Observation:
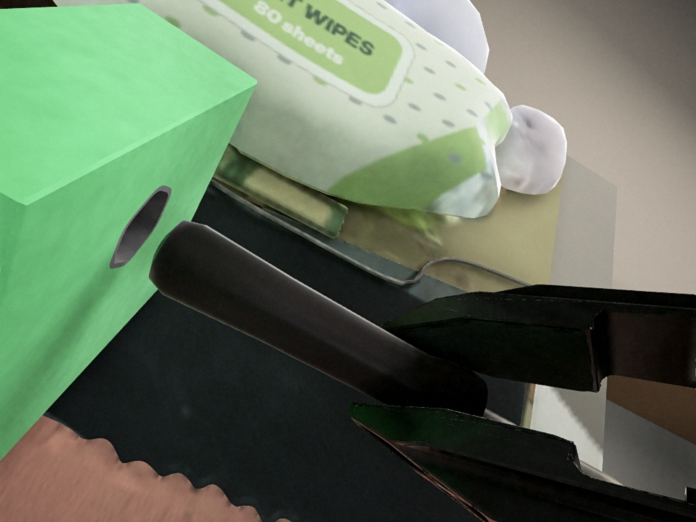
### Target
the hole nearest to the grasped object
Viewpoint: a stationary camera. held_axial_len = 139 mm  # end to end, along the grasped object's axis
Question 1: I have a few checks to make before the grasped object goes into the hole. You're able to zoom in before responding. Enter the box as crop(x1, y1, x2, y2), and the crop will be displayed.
crop(70, 50, 470, 450)
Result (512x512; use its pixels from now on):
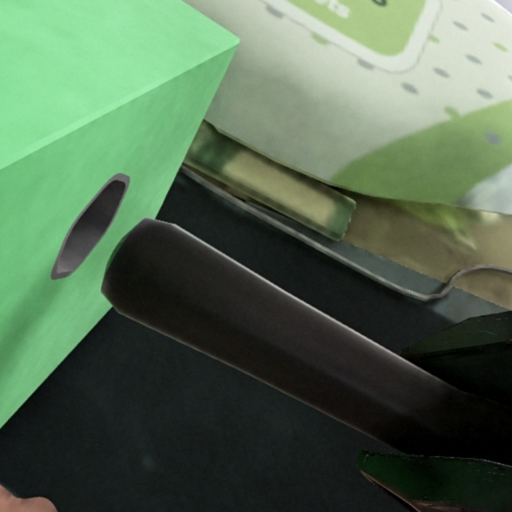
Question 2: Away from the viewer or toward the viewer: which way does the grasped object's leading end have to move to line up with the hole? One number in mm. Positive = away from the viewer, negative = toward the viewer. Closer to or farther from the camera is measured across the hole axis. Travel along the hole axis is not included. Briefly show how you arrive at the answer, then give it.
Leading end at (118, 251), hole at (92, 226)
Gap along the axis ≈ 6.6 mm
Pushed straight in, it lands at (85, 232)
Its miss has a component of 2.1 px toward the viewer
Scale that way ≈ 1.37 px/mm
Offset = 2.1 / 1.37 = 1.5 mm
=> +1.5
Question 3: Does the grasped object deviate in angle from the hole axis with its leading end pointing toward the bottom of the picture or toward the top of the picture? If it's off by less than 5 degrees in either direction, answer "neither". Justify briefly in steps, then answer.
Leading end at (118, 251)
50 mm back along its center line: (354, 378)
If it were straight, that would be at (349, 385)
The difference has a component of 8.4 px toward the top of the picture
At about 5.22 px/mm, that's 8.4 / 5.22 = 1.6 mm
Its tail end leans asin(1.6 / 50) = 2° that way, so its leading end points toward the bottom of the picture
=> neither
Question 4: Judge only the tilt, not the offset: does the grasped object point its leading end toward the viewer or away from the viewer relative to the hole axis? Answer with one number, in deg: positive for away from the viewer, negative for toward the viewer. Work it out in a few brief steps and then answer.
Leading end at (118, 251)
50 mm back along its center line: (354, 378)
If it were straight, that would be at (349, 385)
The difference has a component of 1.0 px toward the viewer
At about 1.17 px/mm, that's 1.0 / 1.17 = 0.9 mm
Its tail end leans asin(0.9 / 50) = 1° that way, so its leading end points away from the viewer
=> +1
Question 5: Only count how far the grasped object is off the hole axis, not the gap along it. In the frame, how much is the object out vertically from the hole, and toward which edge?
1.6 mm, toward the bottom edge
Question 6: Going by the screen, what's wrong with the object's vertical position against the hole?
It's low
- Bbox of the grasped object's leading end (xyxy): [92, 213, 142, 289]
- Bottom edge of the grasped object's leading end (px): (95, 289)
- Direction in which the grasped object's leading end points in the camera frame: [-0.86, -0.49, -0.13]
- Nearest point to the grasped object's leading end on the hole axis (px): (124, 245)
